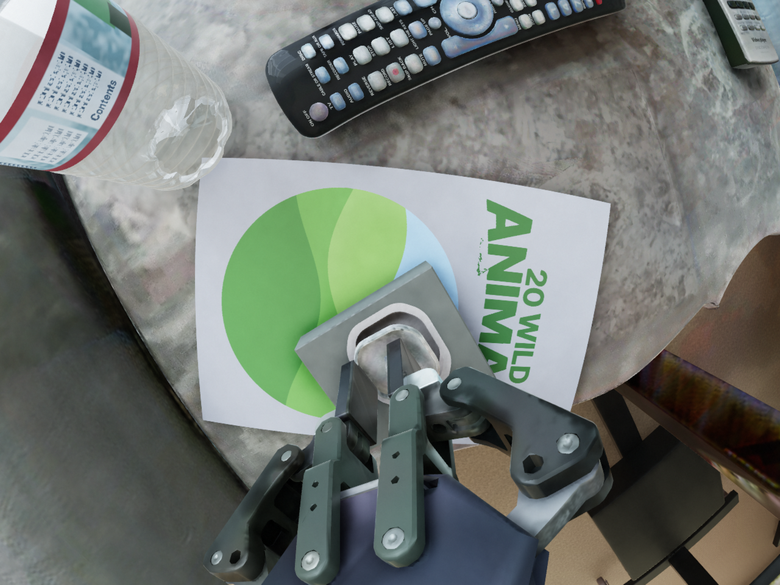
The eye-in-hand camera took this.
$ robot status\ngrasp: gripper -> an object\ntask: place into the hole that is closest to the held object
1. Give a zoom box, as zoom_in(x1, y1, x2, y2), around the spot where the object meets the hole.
zoom_in(310, 280, 490, 460)
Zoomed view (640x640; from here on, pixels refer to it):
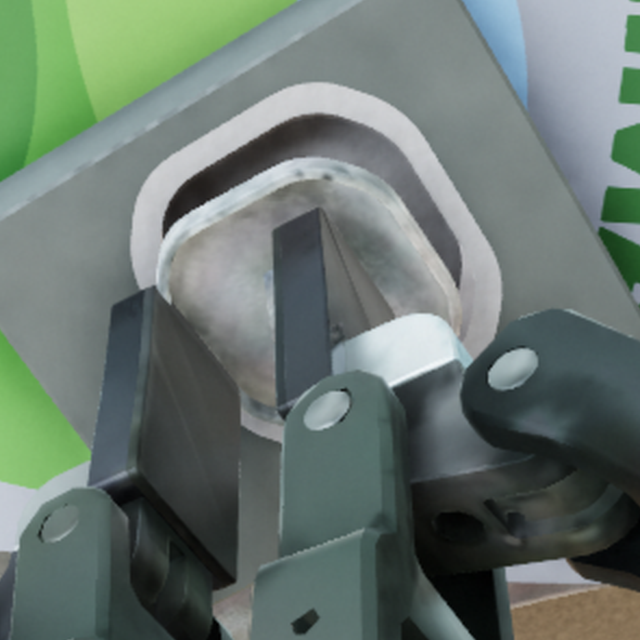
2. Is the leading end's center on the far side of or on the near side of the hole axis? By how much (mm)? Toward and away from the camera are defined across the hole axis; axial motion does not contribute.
1 mm to the near side
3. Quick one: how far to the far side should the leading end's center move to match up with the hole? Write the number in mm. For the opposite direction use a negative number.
1
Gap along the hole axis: 7 mm
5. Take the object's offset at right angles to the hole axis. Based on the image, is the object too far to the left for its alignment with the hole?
Yes
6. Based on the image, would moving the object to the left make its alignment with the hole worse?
Yes
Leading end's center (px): [310, 293]
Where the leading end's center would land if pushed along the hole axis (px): [306, 273]
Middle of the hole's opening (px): [319, 275]
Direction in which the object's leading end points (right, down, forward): [-0.08, -0.44, 0.89]
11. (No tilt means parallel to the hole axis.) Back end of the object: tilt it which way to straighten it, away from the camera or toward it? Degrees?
Toward the camera, 15°
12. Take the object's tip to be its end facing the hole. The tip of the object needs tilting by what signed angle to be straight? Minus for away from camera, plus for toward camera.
-15°
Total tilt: 15°
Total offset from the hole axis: 2 mm
